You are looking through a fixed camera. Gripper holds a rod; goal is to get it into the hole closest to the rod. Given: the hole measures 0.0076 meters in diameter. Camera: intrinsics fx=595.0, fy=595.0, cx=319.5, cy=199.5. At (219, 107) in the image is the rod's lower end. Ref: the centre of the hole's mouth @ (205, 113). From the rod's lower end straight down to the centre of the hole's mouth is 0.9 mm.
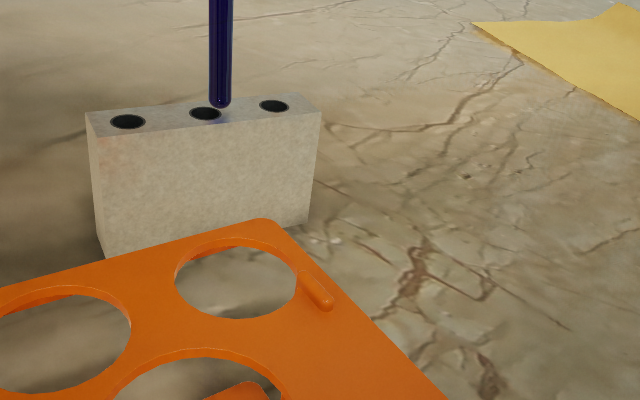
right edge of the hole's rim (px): (219, 114)
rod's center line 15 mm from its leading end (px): (220, 55)
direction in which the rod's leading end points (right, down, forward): [-0.10, 0.83, 0.55]
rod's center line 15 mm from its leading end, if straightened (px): (221, 55)
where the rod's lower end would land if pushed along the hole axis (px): (219, 111)
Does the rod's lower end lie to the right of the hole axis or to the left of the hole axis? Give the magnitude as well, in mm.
3.9 mm right
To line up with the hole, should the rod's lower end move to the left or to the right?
left
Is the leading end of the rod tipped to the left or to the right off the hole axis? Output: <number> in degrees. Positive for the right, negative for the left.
1
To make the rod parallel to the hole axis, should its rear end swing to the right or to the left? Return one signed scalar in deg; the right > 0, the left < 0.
1
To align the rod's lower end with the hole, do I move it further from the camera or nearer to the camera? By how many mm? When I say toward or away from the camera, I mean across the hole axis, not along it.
2.0 mm nearer
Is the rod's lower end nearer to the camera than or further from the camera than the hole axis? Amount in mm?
2.0 mm further
